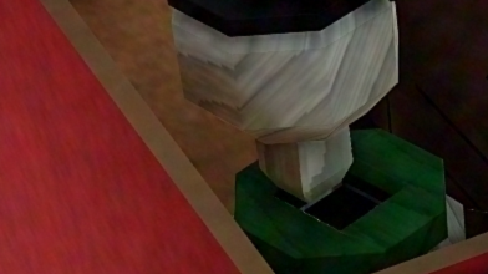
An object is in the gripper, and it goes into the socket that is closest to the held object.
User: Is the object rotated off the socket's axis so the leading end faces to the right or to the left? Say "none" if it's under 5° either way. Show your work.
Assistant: Leading end at (309, 184)
20 mm back along its center line: (289, 43)
If it were straight, that would be at (292, 41)
The difference has a component of 3.4 px to the left
At about 8.91 px/mm, that's 3.4 / 8.91 = 0.4 mm
Its rear end leans asin(0.4 / 20) = 1° that way, so its leading end points to the right
Answer: none
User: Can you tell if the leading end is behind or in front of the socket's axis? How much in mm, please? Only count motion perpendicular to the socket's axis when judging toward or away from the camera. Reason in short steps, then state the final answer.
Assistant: Leading end at (309, 184), socket at (339, 190)
Gap along the axis ≈ 2.7 mm
Pushed straight in, it lands at (311, 202)
Its miss has a component of 9.3 px toward the viewer
Scale that way ≈ 5.01 px/mm
Offset = 9.3 / 5.01 = 1.9 mm
Answer: in front, 1.9 mm
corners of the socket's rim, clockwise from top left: (277, 194), (339, 154), (400, 186), (339, 227)
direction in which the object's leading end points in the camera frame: [0.07, 0.78, 0.62]
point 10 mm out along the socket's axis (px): (331, 121)
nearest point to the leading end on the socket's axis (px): (337, 172)
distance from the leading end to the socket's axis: 3.9 mm
